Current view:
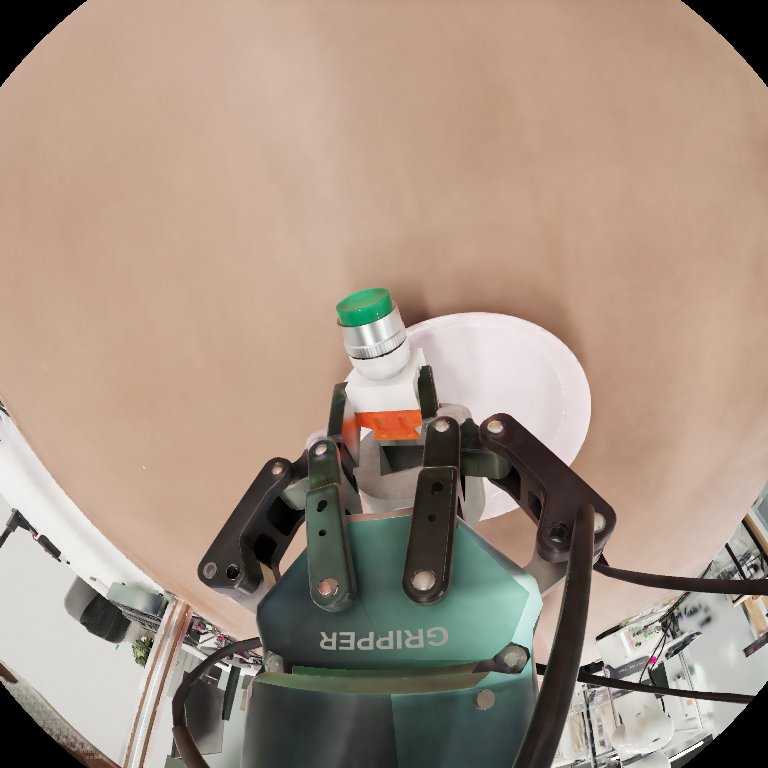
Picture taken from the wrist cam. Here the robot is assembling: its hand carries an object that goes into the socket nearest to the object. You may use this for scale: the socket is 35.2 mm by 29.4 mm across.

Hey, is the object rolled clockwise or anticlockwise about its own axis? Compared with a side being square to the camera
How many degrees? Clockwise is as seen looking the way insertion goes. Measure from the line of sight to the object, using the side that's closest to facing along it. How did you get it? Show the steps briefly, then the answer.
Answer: Across its leading end, its midline runs from [382, 439] to [435, 437]
Square to the camera, that would run from [382, 447] to [435, 429]
So it's rolled about 24° clockwise
Final answer: 24 degrees clockwise

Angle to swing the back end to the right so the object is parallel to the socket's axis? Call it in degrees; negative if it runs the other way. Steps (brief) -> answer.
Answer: Leading end at [408, 438]
50 mm back along its center line: [383, 363]
If it were straight, that would be at [381, 358]
The difference has a component of 0.8 px to the right
At about 2.18 px/mm, that's 0.8 / 2.18 = 0.4 mm
Its back end leans asin(0.4 / 50) = 0° that way
Final answer: 0

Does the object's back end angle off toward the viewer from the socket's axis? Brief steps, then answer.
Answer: Leading end at [408, 438]
50 mm back along its center line: [383, 363]
If it were straight, that would be at [381, 358]
The difference has a component of 4.5 px toward the viewer
At about 0.9 px/mm, that's 4.5 / 0.9 = 5.0 mm
Its back end leans asin(5.0 / 50) = 6° that way, so its leading end points away from the viewer
Final answer: Yes

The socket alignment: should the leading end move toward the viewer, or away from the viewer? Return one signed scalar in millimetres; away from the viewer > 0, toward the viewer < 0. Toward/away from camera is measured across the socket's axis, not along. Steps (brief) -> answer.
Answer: Leading end at [408, 438], socket at [411, 449]
Gap along the axis ≈ 3.5 mm
Pushed straight in, it lands at [410, 443]
Its miss has a component of 5.7 px away from the viewer
Scale that way ≈ 1.17 px/mm
Offset = 5.7 / 1.17 = 4.9 mm
Final answer: -4.9

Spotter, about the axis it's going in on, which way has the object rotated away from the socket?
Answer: Clockwise

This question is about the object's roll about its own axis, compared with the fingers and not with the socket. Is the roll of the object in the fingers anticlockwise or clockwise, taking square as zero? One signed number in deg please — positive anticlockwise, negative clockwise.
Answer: -13
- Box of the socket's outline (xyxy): [379, 424, 448, 476]
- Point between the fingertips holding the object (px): [389, 391]
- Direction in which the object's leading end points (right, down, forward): [0.27, 0.78, 0.56]
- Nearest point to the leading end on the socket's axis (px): [409, 444]
